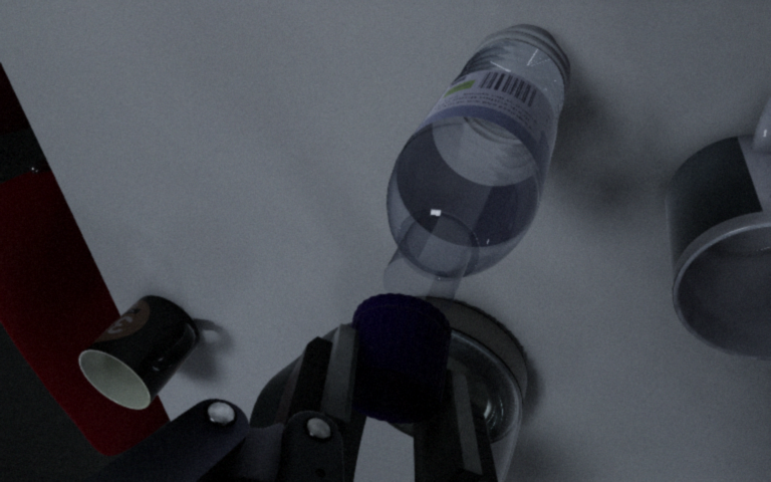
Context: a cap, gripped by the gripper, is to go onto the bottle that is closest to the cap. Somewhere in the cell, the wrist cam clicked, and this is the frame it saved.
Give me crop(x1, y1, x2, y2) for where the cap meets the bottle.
crop(300, 140, 610, 450)
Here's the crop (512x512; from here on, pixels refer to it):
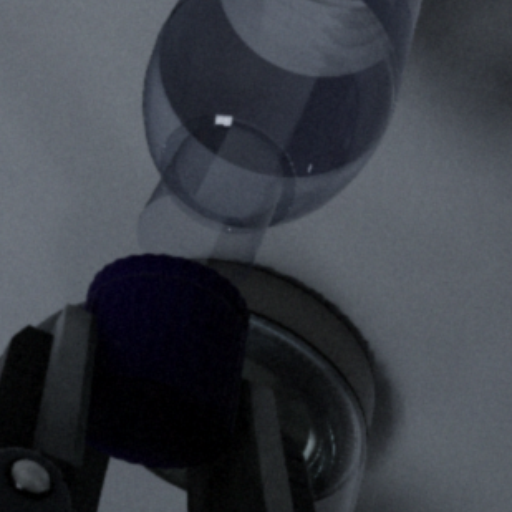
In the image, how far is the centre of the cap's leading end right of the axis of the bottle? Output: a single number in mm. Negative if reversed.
0.5
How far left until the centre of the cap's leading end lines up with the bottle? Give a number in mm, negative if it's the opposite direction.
0.5
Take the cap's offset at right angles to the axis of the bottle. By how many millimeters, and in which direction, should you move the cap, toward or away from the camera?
2.2 mm away from the camera
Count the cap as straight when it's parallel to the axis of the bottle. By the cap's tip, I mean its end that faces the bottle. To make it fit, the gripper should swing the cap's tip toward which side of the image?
Right
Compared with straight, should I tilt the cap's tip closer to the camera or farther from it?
Farther from the camera.
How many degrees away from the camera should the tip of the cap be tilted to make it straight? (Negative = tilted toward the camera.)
6°
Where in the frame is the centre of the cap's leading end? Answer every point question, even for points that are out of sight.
(169, 304)
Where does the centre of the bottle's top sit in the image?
(225, 178)
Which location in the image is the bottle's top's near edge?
(250, 126)
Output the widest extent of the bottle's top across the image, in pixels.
141
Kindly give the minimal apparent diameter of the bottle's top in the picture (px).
110
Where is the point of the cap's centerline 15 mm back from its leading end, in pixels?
(153, 374)
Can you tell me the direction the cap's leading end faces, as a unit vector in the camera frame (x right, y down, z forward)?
[0.20, -0.70, 0.69]
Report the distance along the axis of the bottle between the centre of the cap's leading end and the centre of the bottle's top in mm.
43.1 mm
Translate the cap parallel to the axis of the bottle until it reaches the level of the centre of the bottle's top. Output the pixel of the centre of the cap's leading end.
(231, 172)
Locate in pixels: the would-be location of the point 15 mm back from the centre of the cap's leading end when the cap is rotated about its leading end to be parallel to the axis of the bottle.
(141, 363)
